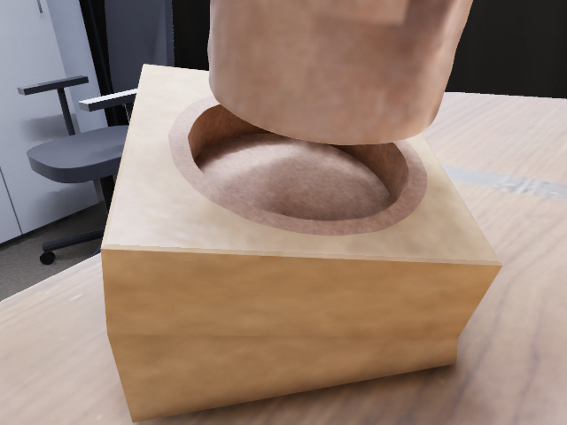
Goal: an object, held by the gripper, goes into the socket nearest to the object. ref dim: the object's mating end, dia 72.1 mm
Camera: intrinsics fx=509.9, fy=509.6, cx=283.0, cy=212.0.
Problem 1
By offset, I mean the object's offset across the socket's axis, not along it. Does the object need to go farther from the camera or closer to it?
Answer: Closer to the camera, by 4 mm.
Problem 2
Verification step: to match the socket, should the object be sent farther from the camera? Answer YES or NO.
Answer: NO
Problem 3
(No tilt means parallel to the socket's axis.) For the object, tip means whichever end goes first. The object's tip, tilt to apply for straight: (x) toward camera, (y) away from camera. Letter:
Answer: y
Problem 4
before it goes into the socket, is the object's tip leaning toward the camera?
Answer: yes
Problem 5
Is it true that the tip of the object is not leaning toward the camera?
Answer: No
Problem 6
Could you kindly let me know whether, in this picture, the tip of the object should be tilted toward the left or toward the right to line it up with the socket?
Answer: The tip should be tilted toward the left.
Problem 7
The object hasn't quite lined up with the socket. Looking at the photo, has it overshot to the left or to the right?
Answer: It has overshot to the right.
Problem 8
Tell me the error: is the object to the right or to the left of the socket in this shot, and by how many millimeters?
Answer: To the right, 3 millimeters
